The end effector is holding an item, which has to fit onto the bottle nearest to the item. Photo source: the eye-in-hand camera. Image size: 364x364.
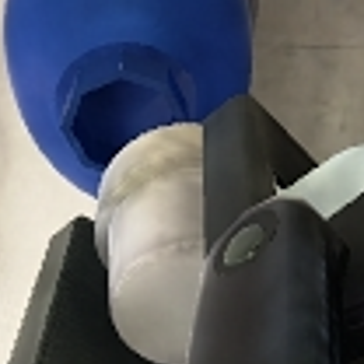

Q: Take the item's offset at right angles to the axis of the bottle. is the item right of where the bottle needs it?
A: yes

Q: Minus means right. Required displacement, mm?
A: 9.4 mm

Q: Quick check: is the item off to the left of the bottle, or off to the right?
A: It's off to the right.
